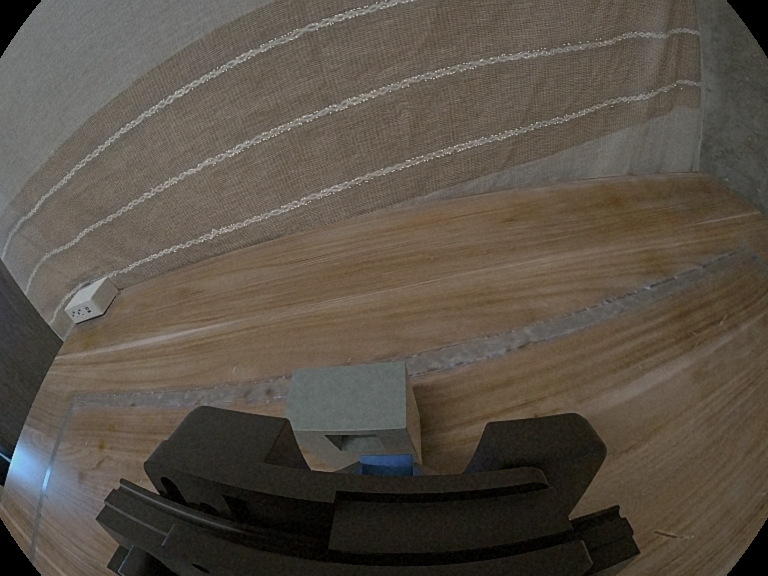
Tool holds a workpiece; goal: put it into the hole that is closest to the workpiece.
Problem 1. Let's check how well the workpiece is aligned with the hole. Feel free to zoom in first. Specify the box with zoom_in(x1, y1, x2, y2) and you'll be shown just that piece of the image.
zoom_in(290, 370, 490, 570)
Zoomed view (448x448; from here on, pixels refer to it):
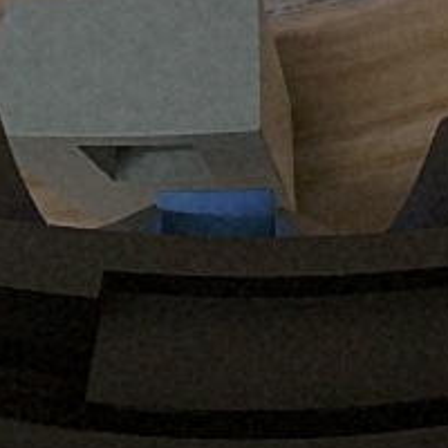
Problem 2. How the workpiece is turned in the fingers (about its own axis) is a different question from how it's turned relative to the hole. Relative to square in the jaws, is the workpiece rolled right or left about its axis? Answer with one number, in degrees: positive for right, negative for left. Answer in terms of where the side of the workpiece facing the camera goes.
-10
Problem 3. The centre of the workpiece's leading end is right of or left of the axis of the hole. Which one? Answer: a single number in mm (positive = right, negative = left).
+18
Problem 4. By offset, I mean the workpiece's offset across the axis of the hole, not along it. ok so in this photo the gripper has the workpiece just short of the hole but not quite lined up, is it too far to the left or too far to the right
too far to the right
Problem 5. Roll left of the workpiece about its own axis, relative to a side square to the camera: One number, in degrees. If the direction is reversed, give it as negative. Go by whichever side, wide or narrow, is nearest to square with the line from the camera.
+9
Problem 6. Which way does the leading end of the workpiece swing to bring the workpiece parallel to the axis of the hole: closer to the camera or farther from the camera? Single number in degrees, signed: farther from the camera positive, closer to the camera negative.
+2
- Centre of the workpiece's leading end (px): (223, 202)
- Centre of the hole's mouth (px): (149, 164)
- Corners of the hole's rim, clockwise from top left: (76, 145), (191, 143), (216, 179), (113, 181)
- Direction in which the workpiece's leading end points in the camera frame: [0.03, -0.70, 0.72]
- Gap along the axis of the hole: 9 mm
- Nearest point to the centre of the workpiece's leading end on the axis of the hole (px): (146, 200)
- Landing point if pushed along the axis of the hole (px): (224, 166)
